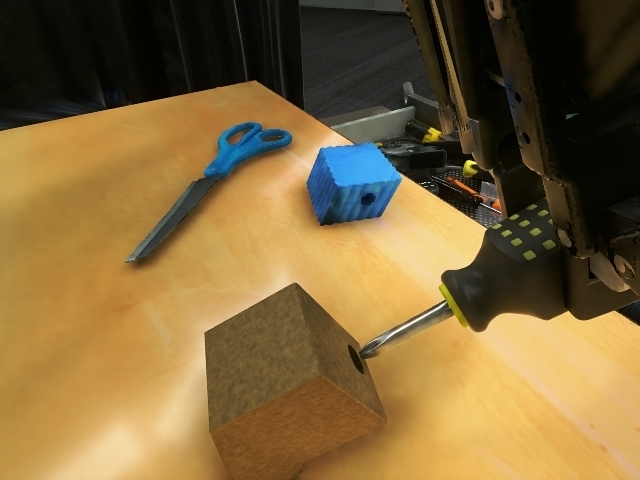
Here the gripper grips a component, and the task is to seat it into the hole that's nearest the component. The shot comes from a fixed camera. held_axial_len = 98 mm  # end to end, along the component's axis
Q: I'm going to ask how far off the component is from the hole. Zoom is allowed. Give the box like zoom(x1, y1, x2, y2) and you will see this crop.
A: zoom(320, 290, 460, 430)
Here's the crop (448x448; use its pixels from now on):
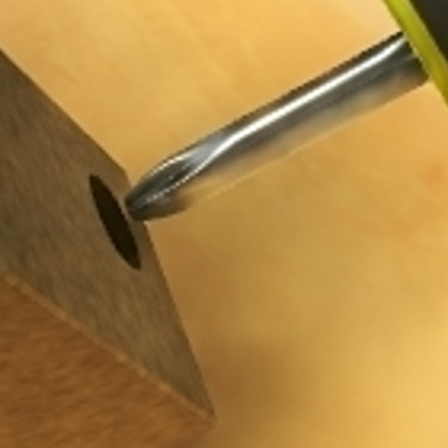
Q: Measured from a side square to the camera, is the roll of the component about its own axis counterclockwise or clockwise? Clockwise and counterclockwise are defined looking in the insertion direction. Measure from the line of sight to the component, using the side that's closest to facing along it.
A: clockwise
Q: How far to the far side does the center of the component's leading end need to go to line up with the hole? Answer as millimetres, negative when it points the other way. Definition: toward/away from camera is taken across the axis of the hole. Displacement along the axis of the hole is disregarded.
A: 0.4
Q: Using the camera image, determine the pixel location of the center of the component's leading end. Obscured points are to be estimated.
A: (129, 210)
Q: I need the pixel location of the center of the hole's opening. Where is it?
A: (115, 222)
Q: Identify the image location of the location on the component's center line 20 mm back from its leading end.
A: (282, 129)
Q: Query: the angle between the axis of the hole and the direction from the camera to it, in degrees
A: 77°
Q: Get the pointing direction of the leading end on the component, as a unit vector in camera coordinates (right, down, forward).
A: [-0.85, 0.51, 0.17]
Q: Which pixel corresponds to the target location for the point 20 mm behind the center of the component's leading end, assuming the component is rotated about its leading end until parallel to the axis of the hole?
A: (284, 132)
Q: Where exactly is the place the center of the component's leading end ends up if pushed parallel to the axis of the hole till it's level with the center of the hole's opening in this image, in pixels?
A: (112, 218)
